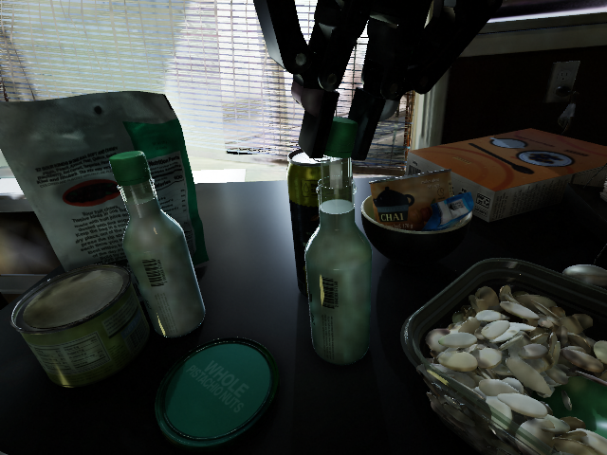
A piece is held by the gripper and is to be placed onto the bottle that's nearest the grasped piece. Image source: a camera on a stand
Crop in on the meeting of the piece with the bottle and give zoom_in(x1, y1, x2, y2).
zoom_in(270, 80, 370, 180)
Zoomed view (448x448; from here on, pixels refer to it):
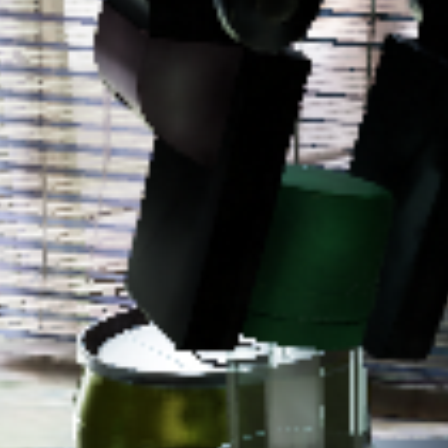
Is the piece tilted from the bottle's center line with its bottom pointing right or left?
left
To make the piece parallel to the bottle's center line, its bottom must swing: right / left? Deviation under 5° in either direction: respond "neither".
right
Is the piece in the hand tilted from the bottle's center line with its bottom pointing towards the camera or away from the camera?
towards
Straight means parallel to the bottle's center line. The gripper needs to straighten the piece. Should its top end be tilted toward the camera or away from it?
toward
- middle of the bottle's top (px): (293, 357)
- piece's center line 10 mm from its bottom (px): (288, 250)
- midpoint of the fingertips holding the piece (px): (272, 327)
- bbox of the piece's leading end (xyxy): [184, 298, 362, 351]
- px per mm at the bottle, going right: 7.2
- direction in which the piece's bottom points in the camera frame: [-0.16, 0.88, 0.44]
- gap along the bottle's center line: 6 mm
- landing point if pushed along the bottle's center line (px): (275, 366)
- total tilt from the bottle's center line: 14°
